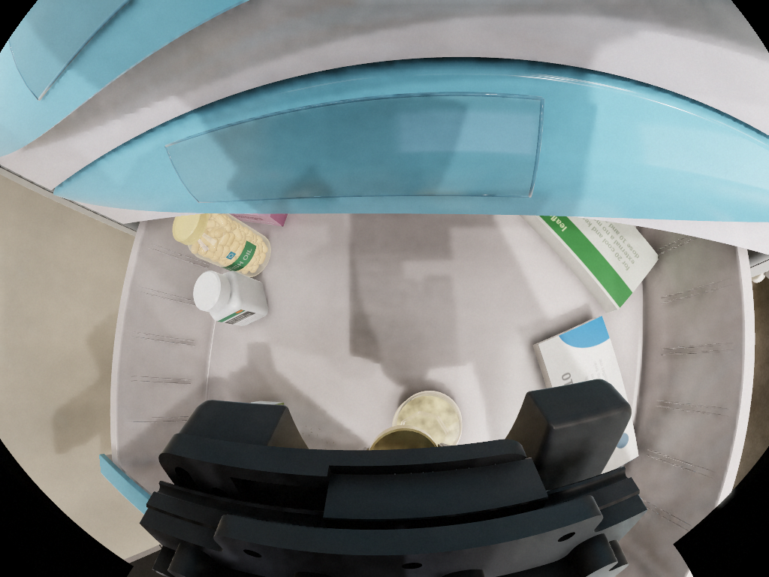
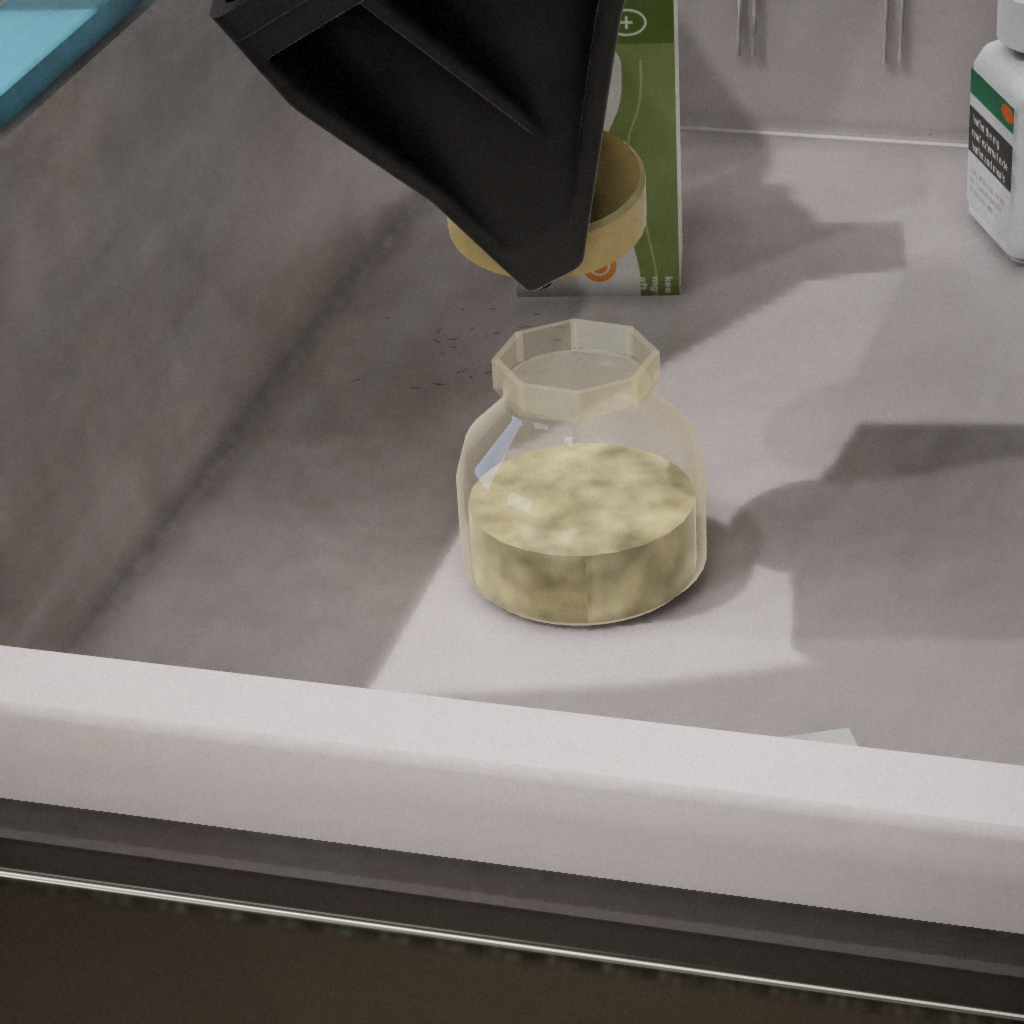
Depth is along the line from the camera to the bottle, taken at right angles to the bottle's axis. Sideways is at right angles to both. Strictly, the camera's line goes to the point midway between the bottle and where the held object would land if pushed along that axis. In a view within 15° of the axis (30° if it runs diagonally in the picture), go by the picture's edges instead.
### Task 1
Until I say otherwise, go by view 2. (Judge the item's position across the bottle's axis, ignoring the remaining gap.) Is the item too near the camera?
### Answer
No

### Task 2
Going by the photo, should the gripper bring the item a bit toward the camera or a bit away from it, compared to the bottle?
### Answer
A bit toward the camera, 8 mm.

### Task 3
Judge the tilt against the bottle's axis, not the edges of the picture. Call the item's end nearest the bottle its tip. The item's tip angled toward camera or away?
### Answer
away

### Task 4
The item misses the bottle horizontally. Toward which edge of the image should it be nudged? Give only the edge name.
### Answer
right
